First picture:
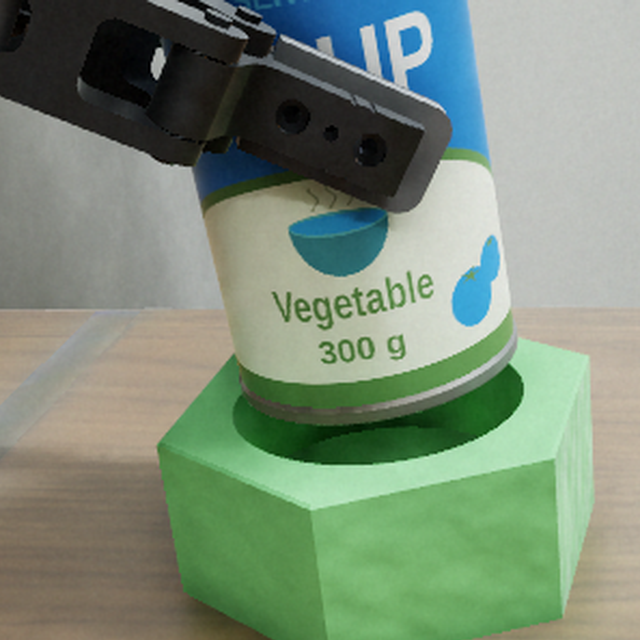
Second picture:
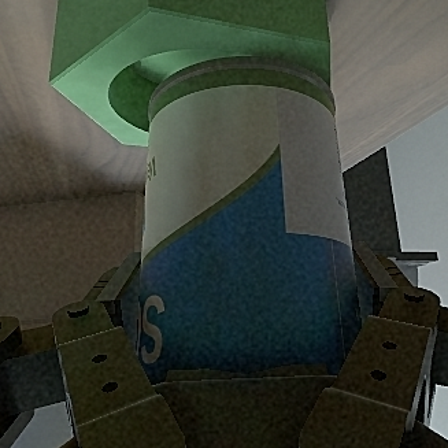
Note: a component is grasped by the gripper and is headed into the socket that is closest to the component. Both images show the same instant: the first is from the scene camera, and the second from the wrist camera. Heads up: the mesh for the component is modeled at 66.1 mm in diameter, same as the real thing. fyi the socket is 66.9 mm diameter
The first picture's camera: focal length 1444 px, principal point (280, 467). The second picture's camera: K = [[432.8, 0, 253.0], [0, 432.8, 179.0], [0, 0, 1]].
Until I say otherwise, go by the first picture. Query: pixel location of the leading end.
(378, 359)

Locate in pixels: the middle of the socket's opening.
(376, 397)

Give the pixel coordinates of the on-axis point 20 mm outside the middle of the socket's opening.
(367, 315)

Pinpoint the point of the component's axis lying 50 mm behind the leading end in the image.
(338, 154)

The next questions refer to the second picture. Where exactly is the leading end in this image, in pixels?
(242, 114)

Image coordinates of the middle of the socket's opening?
(205, 104)

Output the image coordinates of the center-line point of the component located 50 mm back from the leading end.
(247, 250)

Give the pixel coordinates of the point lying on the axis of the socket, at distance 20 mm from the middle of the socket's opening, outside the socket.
(206, 156)

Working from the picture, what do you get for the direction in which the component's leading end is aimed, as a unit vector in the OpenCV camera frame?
[-0.04, -0.92, 0.38]

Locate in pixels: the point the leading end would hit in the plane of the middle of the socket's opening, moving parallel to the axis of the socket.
(242, 105)

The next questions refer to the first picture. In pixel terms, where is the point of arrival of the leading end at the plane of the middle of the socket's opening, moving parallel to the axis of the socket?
(379, 373)

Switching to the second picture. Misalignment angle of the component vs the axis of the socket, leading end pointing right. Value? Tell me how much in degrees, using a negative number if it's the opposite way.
1

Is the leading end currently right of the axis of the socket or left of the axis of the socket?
right

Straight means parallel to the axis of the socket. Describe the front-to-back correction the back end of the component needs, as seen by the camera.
Leaning away from the camera

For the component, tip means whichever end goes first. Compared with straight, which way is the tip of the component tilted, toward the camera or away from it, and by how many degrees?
Away from the camera, 4°

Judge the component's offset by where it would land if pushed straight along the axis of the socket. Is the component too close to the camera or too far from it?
Too far
